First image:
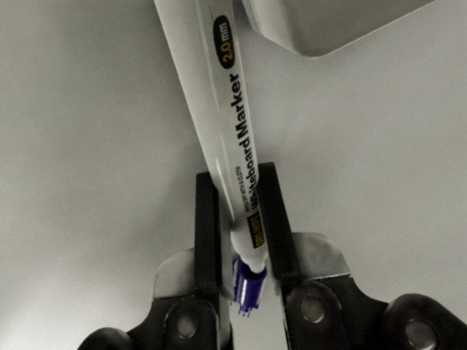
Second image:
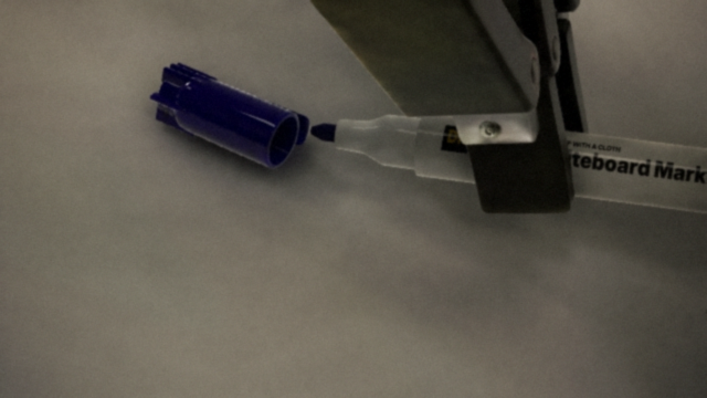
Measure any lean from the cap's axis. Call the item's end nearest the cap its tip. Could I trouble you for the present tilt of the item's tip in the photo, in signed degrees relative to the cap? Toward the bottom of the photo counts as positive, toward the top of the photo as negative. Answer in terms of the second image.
+15°
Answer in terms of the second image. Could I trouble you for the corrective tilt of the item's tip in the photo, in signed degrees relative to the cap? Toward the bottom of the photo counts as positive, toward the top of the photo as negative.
-15°
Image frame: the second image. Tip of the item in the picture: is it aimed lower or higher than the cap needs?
lower
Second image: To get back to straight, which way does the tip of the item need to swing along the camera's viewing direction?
Away from the camera
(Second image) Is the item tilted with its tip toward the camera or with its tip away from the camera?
It's tilted 7° with its tip toward the camera.
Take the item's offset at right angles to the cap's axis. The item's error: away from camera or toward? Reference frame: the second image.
Toward the camera.
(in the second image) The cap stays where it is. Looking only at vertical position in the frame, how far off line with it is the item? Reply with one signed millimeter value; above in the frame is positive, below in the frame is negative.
+5.1 mm
